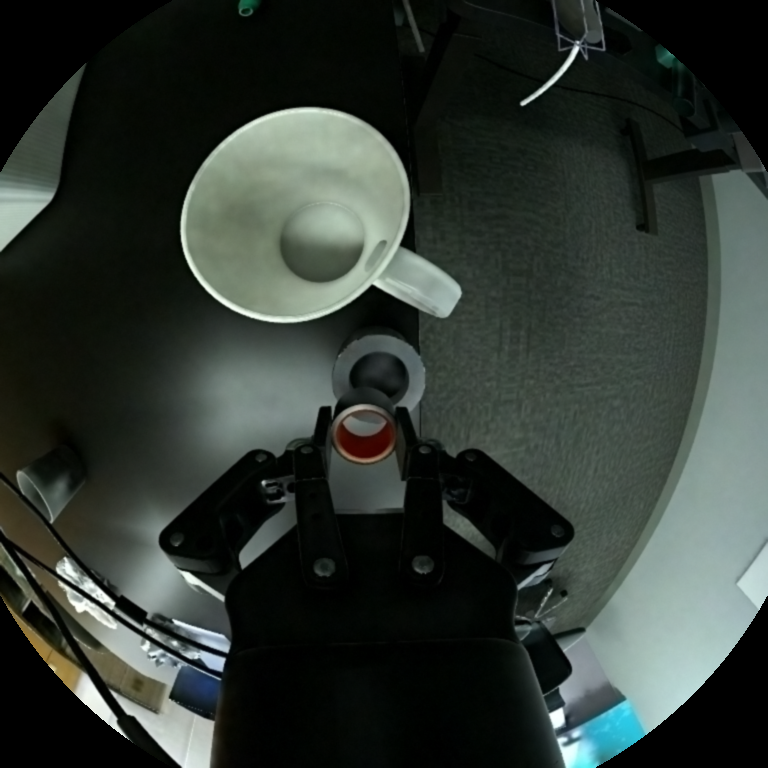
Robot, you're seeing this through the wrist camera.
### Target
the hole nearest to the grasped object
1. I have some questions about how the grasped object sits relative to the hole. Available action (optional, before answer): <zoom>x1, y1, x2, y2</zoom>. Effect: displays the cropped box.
<zoom>280, 320, 440, 480</zoom>
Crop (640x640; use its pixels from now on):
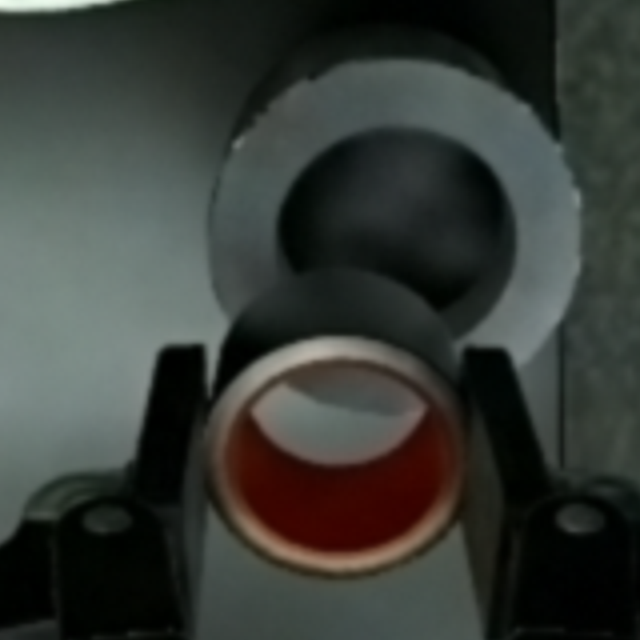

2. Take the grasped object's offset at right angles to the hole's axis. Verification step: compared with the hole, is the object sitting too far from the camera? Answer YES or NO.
YES

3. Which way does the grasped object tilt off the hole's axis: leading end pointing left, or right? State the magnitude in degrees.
0 deg
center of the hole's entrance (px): (396, 245)
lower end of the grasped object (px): (337, 383)
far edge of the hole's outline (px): (408, 357)
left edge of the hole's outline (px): (275, 259)
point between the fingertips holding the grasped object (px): (338, 401)
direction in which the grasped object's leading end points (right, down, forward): [-0.07, -0.31, 0.95]
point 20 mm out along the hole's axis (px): (405, 290)
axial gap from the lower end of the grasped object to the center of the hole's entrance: 12 mm
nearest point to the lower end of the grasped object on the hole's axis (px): (402, 271)
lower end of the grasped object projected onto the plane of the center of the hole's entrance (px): (336, 350)
